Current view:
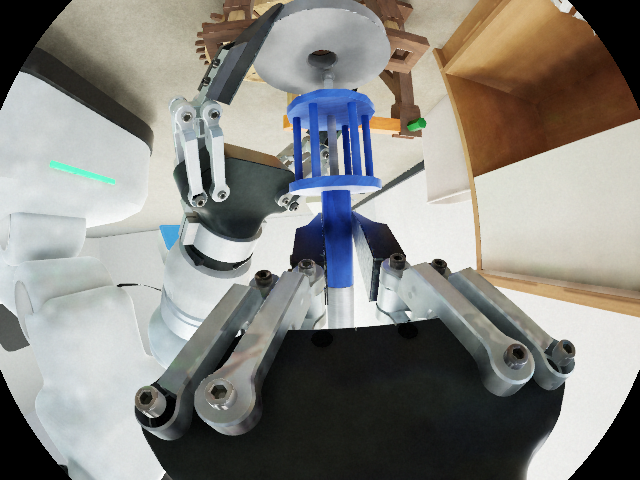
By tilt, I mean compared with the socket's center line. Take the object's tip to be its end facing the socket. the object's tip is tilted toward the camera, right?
yes
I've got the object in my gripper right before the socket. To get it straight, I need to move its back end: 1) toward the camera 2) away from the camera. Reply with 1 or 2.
1
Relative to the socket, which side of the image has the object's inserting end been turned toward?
Right
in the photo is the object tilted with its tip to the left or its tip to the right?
right
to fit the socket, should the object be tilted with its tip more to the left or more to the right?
left
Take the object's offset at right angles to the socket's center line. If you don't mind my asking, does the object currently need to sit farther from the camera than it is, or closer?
closer
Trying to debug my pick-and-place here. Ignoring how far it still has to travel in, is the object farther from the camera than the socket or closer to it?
Farther
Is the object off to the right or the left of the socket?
It's off to the right.
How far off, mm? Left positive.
-2 mm
